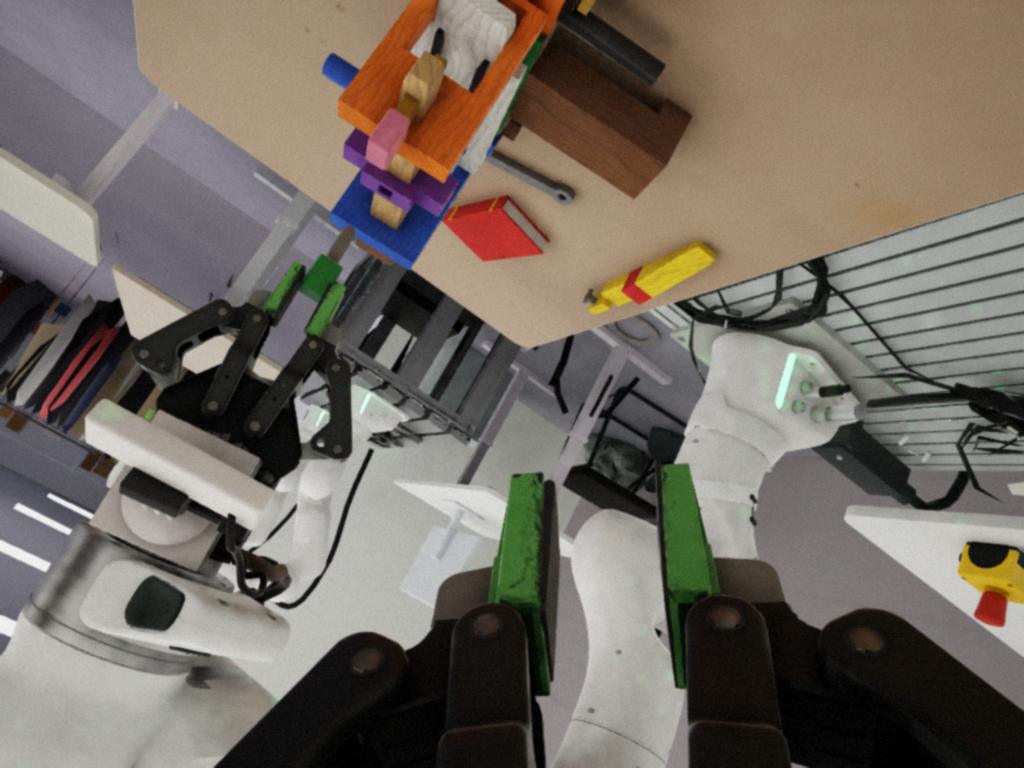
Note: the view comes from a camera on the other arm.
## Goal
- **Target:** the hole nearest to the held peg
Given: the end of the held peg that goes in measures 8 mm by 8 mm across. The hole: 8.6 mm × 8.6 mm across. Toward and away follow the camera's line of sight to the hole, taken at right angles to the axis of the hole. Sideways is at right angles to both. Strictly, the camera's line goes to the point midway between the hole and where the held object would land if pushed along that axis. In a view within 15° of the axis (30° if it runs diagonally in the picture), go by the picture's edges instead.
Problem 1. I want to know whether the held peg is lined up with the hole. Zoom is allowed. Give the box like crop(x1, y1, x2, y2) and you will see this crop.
crop(270, 170, 400, 300)
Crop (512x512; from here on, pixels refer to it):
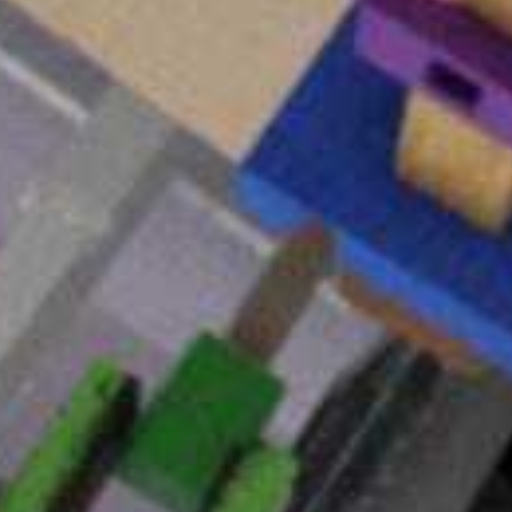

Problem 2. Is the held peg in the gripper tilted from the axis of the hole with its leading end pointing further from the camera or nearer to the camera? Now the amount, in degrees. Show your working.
If it were straight, the held peg would be seen about 68° from end-on
It's seen about 65° from end-on
Its rear end leans 68 - 65 = 3° nearer to the camera, so its leading end points further from the camera
Answer: further, 3 deg

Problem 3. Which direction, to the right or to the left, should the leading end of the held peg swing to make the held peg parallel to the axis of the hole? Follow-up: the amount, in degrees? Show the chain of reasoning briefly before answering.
Leading end at (319, 229)
50 mm back along its center line: (166, 479)
If it were straight, that would be at (150, 477)
The difference has a component of 14.8 px to the right
At about 6.77 px/mm, that's 14.8 / 6.77 = 2.2 mm
Its rear end leans asin(2.2 / 50) = 3° that way, so its leading end points to the left
Answer: right, 3 deg

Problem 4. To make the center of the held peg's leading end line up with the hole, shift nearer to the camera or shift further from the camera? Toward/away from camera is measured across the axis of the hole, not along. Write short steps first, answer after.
Leading end at (319, 229), hole at (453, 86)
Gap along the axis ≈ 32.4 mm
Pushed straight in, it lands at (423, 76)
Its miss has a component of 10.3 px further from the camera
Scale that way ≈ 2.63 px/mm
Offset = 10.3 / 2.63 = 3.9 mm
Answer: nearer

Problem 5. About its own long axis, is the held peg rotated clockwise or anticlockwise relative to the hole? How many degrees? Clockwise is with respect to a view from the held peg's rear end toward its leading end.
Hard to tell from this view: probably between 34 deg clockwise and 2 deg anticlockwise. I'd look again from closer, or from another side.

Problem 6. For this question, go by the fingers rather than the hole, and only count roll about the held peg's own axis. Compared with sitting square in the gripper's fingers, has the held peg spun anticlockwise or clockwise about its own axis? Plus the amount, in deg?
Hard to tell from this view: somewhere between 31 deg clockwise and 4 deg anticlockwise. A closer look or another angle would help.

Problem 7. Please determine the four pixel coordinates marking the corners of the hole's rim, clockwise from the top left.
(431, 57), (481, 89), (475, 114), (426, 83)

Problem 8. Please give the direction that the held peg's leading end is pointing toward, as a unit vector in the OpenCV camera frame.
[0.39, -0.85, 0.35]

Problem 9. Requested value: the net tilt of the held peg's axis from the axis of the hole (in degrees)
4 deg
